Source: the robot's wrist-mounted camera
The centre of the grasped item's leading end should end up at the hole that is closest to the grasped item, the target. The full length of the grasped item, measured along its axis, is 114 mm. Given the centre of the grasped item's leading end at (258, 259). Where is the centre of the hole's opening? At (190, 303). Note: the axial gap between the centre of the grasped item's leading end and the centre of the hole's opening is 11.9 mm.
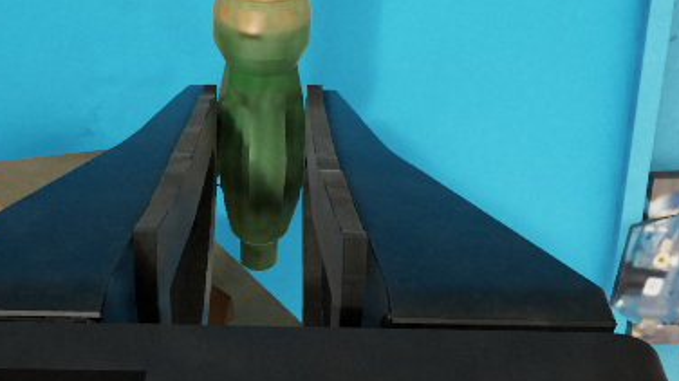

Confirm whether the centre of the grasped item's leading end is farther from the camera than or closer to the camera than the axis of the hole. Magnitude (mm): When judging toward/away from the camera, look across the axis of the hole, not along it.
farther, 1.4 mm
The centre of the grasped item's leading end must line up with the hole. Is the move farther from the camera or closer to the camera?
closer
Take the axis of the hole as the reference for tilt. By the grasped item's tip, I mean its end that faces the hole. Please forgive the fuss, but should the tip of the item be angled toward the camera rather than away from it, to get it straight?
Yes
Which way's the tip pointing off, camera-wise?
Away from the camera.
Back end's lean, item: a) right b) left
b
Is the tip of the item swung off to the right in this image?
Yes.
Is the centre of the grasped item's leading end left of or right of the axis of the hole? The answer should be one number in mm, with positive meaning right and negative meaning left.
10.1
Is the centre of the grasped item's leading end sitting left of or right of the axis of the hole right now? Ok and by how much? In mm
right, 10.1 mm
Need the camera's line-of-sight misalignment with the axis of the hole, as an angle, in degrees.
55 degrees
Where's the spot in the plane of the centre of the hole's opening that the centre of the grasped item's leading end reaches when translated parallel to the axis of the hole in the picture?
(243, 312)
